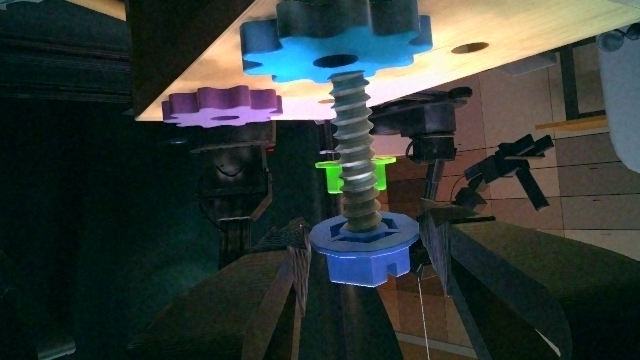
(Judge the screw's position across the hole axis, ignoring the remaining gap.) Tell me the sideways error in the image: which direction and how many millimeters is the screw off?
Right, 2.5 mm
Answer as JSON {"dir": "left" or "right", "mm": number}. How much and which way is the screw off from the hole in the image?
{"dir": "right", "mm": 2.5}
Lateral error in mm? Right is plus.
2.5 mm
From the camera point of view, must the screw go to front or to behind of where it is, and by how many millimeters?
To behind, 2.9 mm
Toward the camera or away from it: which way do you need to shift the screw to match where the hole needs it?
Away
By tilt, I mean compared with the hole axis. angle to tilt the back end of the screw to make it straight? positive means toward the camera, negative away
+14°
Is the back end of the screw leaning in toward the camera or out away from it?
away
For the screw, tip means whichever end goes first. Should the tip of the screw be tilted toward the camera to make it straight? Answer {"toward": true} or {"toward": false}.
{"toward": false}
